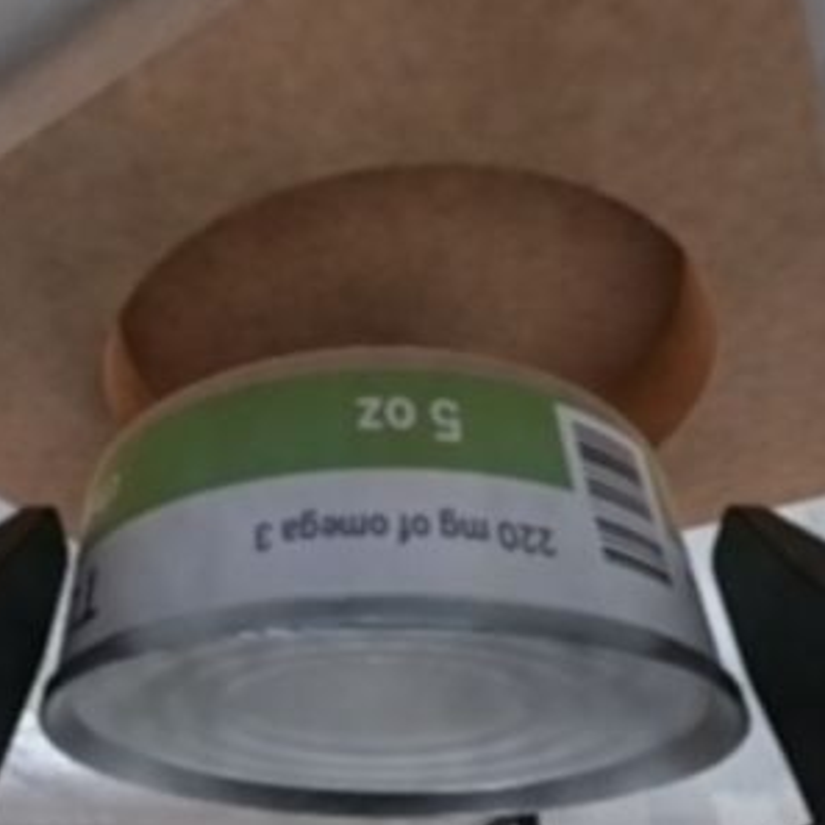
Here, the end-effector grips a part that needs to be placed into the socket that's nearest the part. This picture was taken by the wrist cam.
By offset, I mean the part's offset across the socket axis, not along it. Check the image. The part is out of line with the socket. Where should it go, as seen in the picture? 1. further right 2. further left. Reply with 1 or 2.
1

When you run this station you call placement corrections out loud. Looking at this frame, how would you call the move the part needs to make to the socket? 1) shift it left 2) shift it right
2

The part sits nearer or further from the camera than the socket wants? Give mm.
Further, 15.0 mm.

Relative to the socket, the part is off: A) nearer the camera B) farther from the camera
B

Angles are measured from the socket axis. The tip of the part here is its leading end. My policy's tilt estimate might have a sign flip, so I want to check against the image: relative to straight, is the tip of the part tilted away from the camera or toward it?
The tip is tilted toward the camera.
